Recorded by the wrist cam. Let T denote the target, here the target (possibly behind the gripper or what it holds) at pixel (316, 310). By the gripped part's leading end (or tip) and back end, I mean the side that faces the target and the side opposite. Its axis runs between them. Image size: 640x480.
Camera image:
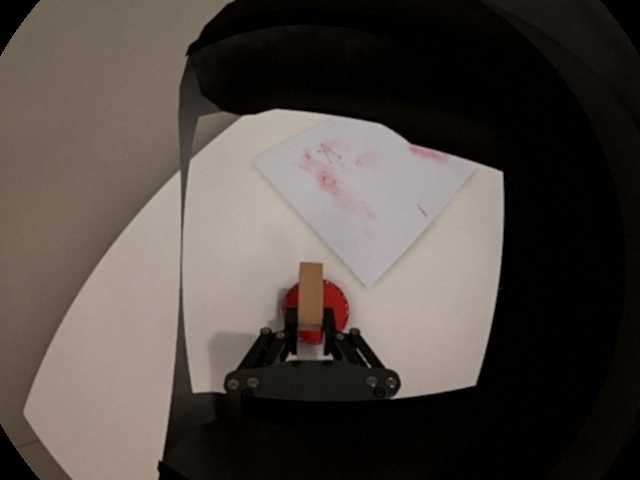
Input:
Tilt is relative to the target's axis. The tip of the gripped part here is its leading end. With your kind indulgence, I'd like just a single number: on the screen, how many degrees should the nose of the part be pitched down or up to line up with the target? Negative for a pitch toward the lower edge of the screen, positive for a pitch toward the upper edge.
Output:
+8°

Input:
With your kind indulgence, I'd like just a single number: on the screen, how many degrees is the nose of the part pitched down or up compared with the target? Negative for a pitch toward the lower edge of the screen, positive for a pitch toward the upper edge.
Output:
-8°

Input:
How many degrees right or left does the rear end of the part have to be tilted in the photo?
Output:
5° right.

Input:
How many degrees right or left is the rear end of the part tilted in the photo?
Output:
5° left.

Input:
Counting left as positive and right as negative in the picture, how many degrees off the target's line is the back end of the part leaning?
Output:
5°

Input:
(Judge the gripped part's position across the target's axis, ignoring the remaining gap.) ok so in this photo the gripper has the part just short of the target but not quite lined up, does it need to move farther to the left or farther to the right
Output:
farther to the right

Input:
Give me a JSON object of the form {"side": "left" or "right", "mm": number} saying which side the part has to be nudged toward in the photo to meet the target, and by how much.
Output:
{"side": "right", "mm": 12}

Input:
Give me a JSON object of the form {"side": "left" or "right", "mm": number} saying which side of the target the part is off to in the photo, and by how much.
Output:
{"side": "left", "mm": 12}

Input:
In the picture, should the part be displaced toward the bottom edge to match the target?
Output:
Yes

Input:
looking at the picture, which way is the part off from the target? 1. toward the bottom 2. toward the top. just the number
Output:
2

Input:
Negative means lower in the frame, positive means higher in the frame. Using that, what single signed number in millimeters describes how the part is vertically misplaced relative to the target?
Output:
+3 mm
